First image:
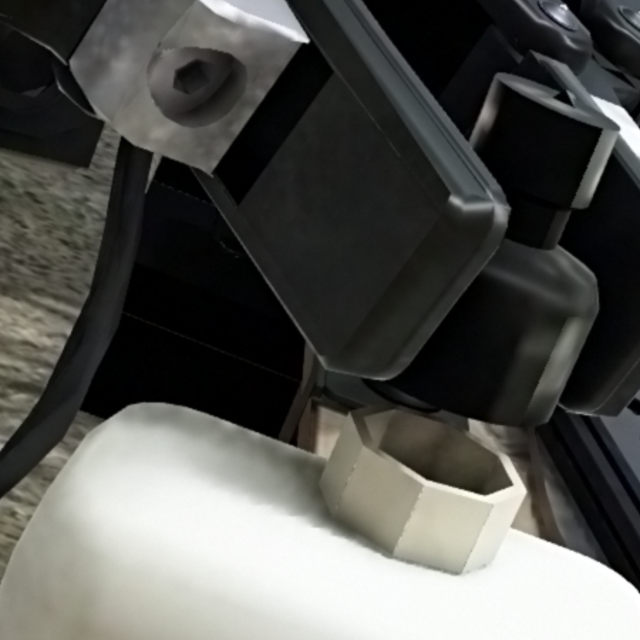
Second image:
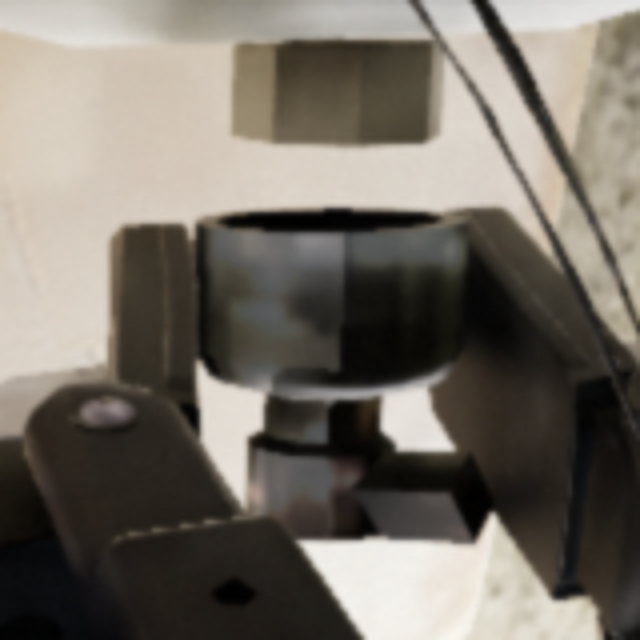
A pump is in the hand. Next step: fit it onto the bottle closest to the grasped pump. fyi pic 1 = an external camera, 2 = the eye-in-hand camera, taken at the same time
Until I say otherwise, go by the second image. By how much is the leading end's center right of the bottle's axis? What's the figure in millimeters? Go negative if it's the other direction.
-0.4
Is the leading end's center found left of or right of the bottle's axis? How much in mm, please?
Left, 0.4 mm
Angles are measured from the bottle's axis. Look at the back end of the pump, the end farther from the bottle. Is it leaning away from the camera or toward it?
Toward it
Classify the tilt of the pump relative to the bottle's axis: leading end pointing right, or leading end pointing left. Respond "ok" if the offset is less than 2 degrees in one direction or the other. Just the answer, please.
ok
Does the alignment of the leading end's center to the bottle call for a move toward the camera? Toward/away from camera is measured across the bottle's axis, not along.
No
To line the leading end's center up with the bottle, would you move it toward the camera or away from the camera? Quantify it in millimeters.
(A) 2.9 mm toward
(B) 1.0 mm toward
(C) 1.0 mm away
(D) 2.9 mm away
D
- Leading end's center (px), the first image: [444, 377]
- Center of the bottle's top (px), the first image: [438, 451]
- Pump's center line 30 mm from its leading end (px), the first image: [559, 105]
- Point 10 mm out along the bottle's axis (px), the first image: [477, 367]
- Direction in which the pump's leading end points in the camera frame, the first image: [-0.41, 0.85, 0.35]
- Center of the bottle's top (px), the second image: [335, 135]
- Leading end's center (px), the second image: [329, 214]
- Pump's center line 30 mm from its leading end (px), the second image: [318, 518]
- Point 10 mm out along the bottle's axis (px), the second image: [332, 239]
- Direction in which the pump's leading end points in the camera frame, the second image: [0.00, -0.98, -0.20]
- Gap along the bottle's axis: 7.1 mm
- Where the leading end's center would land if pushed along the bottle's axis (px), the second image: [331, 138]
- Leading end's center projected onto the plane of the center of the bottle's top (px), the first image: [417, 436]
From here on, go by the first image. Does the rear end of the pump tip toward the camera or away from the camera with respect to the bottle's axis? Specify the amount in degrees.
Away, 1 degree
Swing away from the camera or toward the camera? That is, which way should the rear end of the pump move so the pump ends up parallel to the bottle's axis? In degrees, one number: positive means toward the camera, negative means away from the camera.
1
